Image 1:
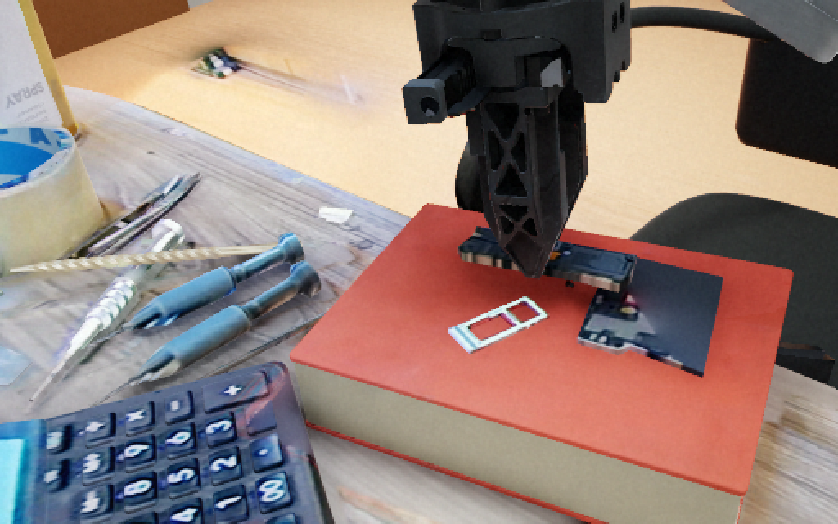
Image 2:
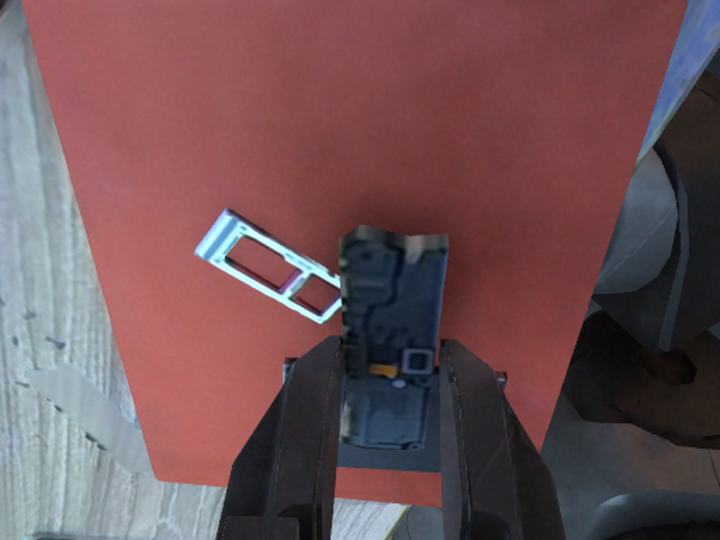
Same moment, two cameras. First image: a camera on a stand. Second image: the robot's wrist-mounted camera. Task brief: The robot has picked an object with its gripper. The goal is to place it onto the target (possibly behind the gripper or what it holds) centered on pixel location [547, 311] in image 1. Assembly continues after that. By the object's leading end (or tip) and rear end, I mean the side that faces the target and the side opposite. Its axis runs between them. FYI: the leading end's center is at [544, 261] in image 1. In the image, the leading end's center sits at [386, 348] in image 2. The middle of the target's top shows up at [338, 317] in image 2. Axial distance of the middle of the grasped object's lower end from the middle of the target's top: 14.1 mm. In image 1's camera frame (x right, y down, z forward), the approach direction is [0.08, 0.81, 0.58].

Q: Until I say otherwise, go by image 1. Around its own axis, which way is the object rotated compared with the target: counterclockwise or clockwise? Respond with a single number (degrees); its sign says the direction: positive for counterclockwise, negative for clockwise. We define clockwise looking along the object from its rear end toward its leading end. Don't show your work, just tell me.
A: 1

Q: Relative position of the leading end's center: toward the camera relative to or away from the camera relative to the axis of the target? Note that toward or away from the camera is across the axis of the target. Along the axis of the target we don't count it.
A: away

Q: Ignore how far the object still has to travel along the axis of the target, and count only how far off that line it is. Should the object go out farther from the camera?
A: No

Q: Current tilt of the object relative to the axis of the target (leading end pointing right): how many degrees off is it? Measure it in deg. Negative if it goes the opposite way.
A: -1
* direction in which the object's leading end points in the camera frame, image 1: [0.07, 0.82, 0.56]
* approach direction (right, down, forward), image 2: [0.08, -0.64, 0.76]
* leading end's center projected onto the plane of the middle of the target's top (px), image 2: [389, 304]
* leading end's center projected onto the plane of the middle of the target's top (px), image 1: [544, 290]
